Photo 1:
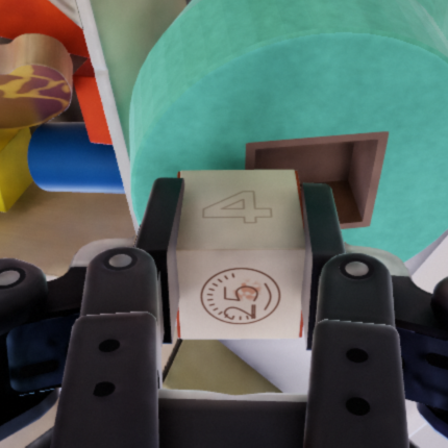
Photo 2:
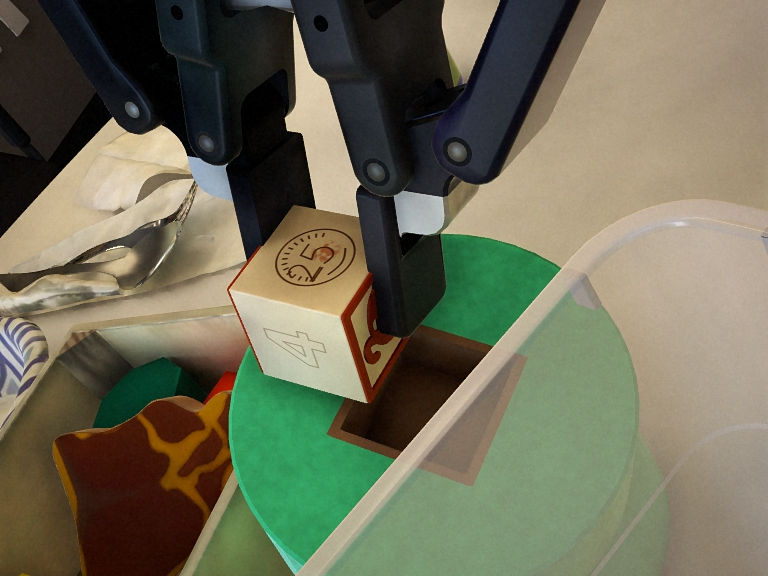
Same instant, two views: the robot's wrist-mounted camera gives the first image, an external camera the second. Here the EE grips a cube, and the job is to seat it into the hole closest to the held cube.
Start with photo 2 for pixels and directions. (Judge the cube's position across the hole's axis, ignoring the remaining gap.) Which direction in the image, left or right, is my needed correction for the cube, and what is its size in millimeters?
Right, 15.9 mm
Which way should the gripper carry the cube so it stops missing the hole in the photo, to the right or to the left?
It should carry it to the right.
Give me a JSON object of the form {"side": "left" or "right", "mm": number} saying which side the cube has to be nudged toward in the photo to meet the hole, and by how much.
{"side": "right", "mm": 15.9}
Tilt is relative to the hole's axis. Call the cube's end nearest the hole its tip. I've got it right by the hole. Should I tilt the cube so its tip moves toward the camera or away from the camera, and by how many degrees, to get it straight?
Tip away from the camera, 10°
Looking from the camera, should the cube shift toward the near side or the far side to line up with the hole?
Near side
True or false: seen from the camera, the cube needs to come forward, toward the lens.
True
